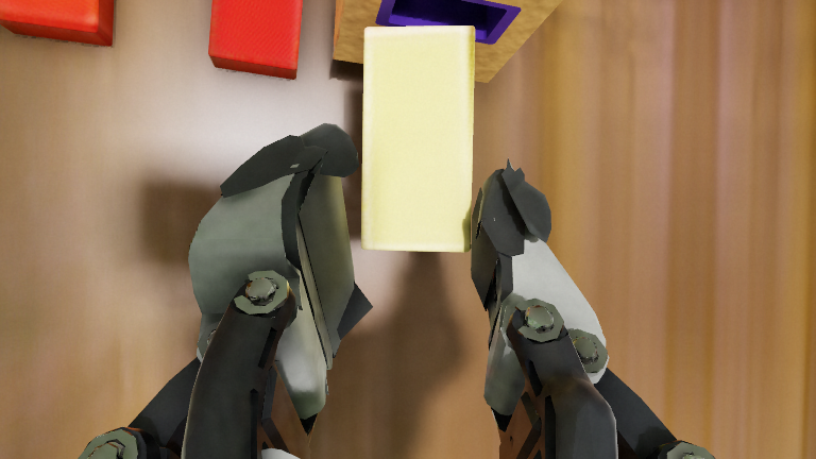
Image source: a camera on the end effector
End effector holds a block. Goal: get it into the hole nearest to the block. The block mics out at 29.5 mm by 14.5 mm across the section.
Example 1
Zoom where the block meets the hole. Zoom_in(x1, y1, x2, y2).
zoom_in(250, 0, 620, 370)
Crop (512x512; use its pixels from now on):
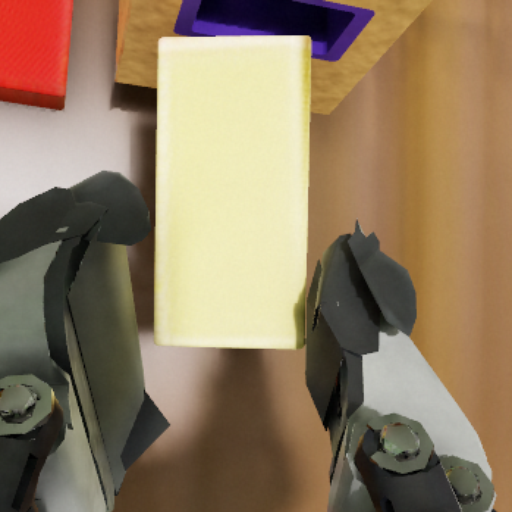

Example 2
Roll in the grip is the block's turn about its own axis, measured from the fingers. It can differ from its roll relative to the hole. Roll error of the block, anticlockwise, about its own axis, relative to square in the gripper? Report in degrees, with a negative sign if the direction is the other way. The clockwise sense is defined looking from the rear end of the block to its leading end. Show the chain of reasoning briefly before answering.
Across its leading end, its midline runs from (163, 50) to (309, 48)
Square in the fingers, that would run from (162, 48) to (309, 49)
So it's rolled about 3° anticlockwise
Final answer: 3

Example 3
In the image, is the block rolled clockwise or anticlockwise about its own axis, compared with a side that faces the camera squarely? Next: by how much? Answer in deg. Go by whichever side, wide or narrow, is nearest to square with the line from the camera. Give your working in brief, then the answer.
Across its leading end, its midline runs from (163, 50) to (309, 48)
Square to the camera, that would run from (162, 48) to (309, 49)
So it's rolled about 4° anticlockwise
Final answer: Anticlockwise, 4 deg

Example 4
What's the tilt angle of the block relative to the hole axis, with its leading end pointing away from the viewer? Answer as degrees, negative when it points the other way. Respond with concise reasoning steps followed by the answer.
If it were straight, the block would be seen about 58° from end-on
It's seen about 69° from end-on
Its rear end leans 69 - 58 = 11° away from the viewer, so its leading end points toward the viewer
Final answer: -11

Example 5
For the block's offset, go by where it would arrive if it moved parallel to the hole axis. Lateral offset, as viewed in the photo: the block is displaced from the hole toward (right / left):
Left

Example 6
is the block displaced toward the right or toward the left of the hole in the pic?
toward the left

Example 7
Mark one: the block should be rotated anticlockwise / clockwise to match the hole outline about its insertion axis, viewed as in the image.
clockwise

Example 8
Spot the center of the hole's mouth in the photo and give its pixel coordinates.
(271, 22)

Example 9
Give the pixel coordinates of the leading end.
(235, 49)

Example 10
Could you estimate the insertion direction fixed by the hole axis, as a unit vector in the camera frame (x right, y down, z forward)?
[0.03, -0.99, 0.17]

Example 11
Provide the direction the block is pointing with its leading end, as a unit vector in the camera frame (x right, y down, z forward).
[0.02, -1.00, -0.03]

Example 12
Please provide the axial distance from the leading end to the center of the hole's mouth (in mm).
5.9 mm

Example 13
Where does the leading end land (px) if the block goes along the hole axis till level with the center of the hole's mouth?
(236, 22)
